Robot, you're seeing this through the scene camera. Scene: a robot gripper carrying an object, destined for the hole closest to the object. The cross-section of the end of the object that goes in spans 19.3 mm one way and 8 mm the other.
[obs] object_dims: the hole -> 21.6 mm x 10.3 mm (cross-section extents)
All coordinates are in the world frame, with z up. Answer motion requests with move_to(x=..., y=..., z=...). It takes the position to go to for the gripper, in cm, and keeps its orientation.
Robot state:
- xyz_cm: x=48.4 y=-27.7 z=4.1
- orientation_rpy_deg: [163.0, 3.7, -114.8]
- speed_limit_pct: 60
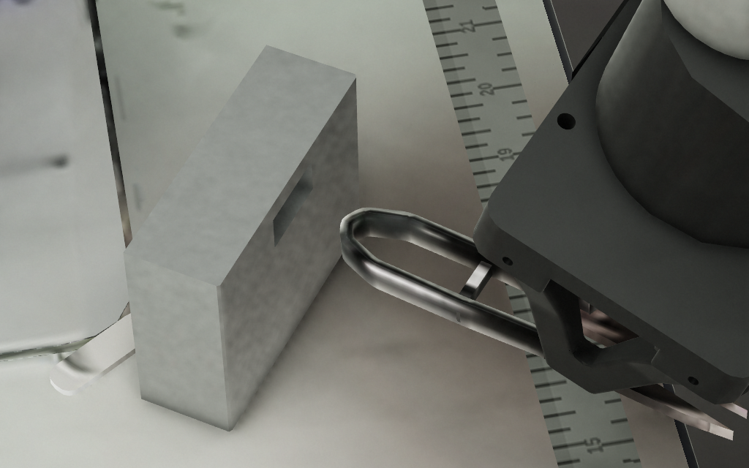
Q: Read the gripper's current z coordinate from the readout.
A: 4.1 cm
